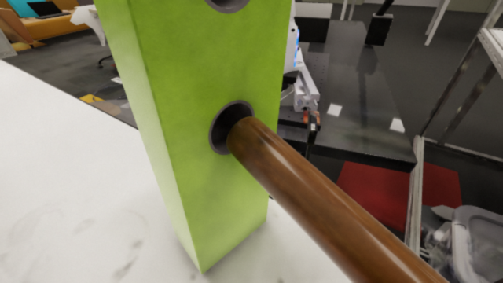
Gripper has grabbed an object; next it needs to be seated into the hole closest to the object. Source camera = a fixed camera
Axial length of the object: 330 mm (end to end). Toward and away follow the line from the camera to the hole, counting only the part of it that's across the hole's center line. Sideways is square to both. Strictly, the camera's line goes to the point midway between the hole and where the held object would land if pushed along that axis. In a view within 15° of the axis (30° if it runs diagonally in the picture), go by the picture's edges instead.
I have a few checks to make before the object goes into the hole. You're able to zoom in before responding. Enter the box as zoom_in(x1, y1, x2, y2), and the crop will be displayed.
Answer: zoom_in(150, 43, 390, 283)
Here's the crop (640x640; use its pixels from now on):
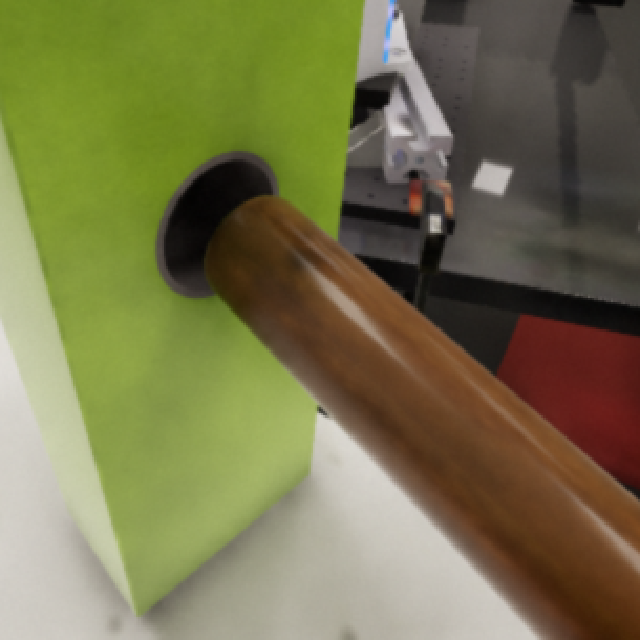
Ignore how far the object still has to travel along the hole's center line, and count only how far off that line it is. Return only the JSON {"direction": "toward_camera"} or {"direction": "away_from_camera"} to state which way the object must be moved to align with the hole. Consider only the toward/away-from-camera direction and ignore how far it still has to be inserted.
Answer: {"direction": "toward_camera"}
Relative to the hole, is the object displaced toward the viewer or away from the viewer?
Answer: Away from the viewer
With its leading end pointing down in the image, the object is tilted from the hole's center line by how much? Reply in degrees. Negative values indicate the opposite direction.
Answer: -8
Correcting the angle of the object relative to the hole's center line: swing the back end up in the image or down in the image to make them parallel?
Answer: Up
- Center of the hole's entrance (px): (222, 228)
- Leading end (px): (244, 239)
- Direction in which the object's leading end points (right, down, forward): [-0.60, -0.58, 0.56]
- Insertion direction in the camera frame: [-0.67, -0.47, 0.58]
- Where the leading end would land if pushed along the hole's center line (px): (229, 229)
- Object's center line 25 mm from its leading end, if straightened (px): (382, 334)
